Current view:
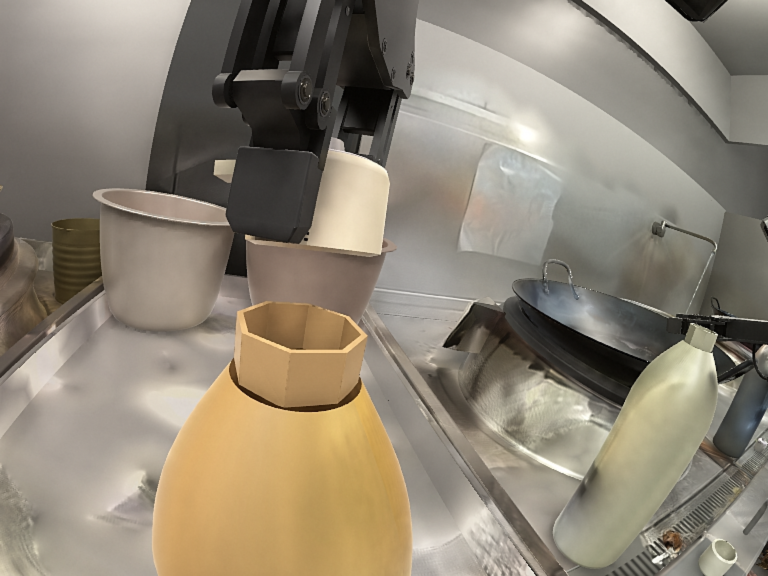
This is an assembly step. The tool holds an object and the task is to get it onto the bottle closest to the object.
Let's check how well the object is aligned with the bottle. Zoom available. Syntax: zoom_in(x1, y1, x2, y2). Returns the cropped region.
zoom_in(120, 70, 410, 360)
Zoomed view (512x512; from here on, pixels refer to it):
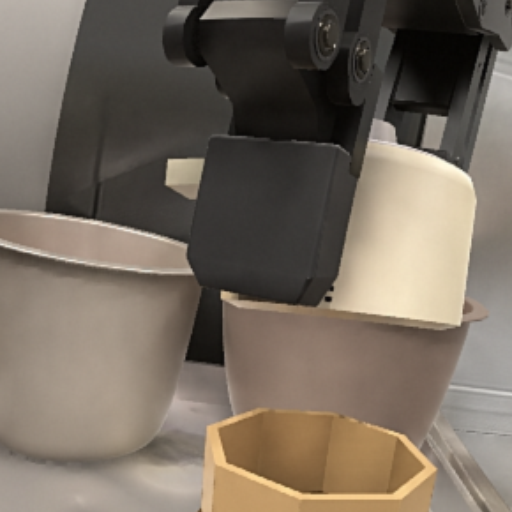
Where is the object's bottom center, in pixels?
(339, 319)
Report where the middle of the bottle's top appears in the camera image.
(320, 448)
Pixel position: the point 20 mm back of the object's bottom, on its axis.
(357, 191)
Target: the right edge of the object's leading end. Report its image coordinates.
(457, 334)
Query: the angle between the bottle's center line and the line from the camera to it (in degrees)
68 degrees
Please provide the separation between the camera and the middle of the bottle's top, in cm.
8.6 cm
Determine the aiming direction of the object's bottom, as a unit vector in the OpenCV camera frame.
[-0.13, 0.99, 0.08]
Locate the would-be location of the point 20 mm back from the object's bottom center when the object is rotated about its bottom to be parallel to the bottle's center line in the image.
(363, 189)
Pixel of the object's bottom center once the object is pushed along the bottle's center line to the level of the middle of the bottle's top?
(325, 407)
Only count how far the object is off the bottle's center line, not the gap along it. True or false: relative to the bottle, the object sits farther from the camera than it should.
True
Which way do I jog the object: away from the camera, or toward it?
toward
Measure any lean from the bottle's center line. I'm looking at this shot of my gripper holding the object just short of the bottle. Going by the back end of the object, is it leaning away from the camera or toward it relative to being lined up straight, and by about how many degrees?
Away from the camera, 10°
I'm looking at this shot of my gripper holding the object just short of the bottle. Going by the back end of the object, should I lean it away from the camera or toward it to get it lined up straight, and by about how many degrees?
Toward the camera, 10°
